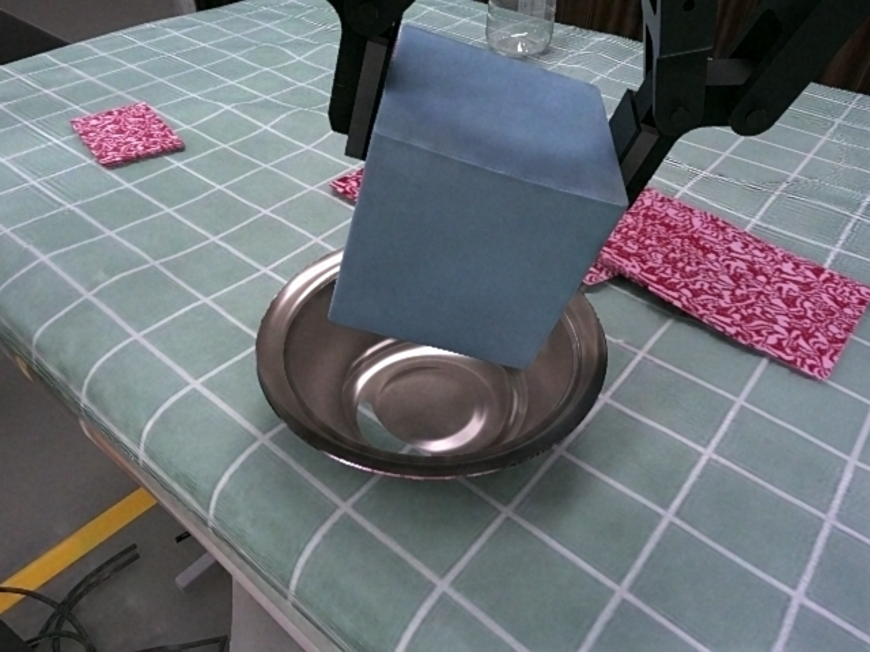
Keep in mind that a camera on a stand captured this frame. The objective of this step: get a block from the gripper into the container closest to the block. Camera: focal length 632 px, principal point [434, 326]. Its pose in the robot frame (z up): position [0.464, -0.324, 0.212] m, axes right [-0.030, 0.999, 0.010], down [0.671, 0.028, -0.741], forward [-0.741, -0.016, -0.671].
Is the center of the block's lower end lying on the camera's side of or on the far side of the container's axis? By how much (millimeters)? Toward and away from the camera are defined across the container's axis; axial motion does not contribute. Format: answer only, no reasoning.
Far side, 0.6 mm

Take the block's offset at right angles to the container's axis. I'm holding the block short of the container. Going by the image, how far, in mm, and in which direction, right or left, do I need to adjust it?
1.8 mm, left

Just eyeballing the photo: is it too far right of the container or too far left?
It's too far right.

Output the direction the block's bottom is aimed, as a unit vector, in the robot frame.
[-0.06, -0.27, -0.96]

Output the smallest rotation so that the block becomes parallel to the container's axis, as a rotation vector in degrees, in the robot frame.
[16, -3, 0]

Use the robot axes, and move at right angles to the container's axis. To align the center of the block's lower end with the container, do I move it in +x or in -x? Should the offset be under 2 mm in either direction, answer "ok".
ok

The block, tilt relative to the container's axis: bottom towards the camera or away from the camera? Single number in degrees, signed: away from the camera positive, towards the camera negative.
4

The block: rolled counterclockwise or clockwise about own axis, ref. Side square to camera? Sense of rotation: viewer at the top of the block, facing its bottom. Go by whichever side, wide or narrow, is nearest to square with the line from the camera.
Counterclockwise
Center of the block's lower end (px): [436, 276]
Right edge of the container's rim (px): [600, 332]
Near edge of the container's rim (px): [428, 474]
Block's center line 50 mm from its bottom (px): [482, 159]
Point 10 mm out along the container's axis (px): [431, 311]
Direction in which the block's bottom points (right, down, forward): [-0.28, 0.66, 0.69]
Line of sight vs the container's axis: 47°
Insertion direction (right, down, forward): [-0.01, 0.74, 0.67]
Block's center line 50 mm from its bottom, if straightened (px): [438, 147]
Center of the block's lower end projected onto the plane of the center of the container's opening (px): [435, 329]
